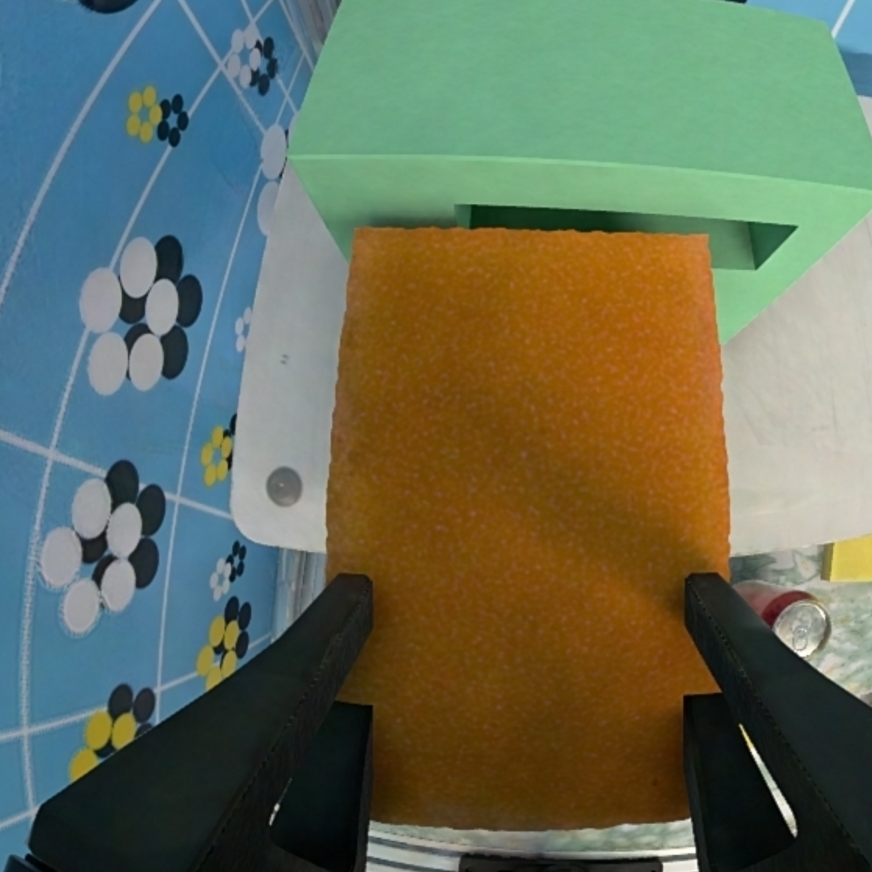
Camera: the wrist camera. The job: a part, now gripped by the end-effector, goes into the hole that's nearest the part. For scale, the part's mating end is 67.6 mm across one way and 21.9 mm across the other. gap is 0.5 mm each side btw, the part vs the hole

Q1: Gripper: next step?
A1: Swing the part's back end 4 degrees nearer to the camera, pivoting on its leading end. Move the part 19 mm to the right and 2 mm further from the camera. Then slide it straight in.
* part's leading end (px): [530, 249]
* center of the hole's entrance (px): [625, 240]
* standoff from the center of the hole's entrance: 3 mm
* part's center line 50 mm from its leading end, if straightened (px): [523, 507]
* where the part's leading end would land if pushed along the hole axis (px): [531, 237]
